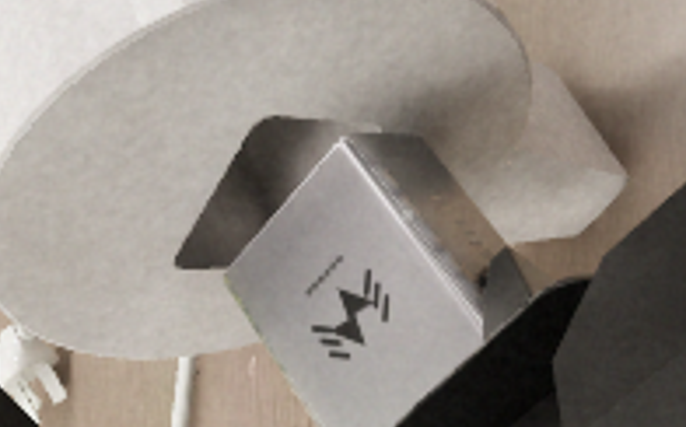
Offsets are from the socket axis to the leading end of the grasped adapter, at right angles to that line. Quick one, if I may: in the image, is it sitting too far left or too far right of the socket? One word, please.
right
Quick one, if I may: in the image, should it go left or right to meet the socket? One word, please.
left
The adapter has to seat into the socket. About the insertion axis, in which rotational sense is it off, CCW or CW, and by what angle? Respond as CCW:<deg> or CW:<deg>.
CW:12
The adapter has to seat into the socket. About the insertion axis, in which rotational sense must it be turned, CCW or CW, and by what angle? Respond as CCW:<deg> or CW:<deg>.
CCW:12
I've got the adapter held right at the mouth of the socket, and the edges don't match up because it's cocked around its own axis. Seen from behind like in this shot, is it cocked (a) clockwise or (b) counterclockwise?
a
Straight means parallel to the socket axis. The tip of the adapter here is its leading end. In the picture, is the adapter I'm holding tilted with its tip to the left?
Yes
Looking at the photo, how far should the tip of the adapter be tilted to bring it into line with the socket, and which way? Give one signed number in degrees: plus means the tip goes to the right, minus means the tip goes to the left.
10°
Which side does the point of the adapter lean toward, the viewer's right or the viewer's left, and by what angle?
The viewer's left, 10°
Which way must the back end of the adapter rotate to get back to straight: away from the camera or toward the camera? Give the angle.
Toward the camera, 10°
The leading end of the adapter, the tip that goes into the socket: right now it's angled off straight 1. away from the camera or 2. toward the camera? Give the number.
2
